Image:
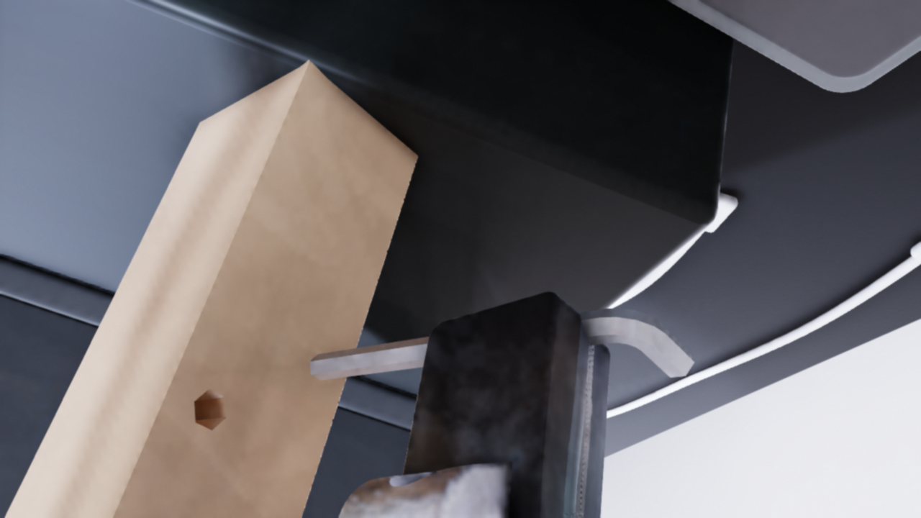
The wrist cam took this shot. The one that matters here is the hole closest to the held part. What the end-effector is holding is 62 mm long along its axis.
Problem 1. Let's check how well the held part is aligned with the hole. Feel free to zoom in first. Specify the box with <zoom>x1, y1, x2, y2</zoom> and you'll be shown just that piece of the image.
<zoom>150, 198, 470, 518</zoom>
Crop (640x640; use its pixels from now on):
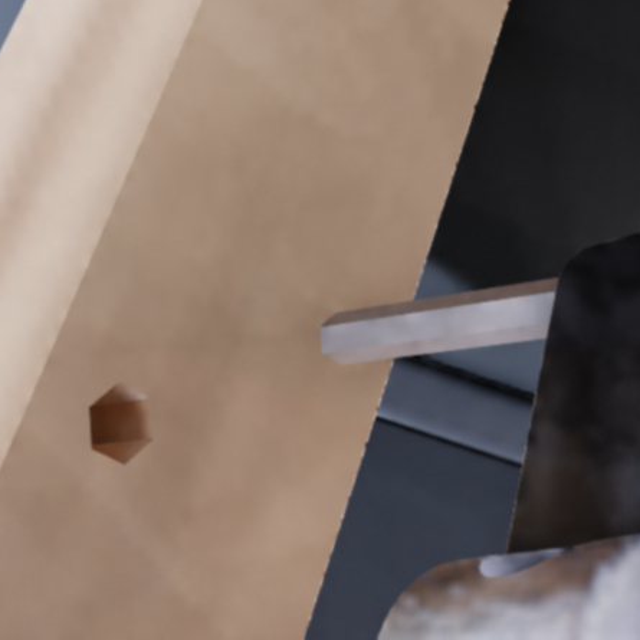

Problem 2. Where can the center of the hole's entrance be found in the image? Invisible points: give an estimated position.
(121, 423)

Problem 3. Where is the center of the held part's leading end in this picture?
(338, 338)

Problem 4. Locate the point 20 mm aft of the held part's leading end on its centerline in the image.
(508, 314)

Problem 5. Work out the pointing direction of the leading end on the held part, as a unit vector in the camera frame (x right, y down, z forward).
[-0.76, 0.17, 0.62]

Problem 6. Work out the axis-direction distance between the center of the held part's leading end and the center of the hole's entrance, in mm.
32.3 mm

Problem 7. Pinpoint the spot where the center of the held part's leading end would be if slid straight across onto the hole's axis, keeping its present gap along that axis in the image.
(327, 399)

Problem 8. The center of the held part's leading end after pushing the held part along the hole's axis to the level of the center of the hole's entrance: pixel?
(133, 370)

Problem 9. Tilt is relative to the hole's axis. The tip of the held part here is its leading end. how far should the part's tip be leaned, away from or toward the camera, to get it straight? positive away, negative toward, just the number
+3°

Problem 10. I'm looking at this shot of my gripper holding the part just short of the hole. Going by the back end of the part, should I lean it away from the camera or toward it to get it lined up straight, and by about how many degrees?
Toward the camera, 3°

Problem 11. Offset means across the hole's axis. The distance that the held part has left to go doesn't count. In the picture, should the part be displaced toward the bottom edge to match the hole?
Yes

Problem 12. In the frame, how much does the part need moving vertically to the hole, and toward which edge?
4.9 mm, toward the bottom edge

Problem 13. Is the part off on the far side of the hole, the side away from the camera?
Yes

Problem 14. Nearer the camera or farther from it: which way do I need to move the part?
Nearer the camera.
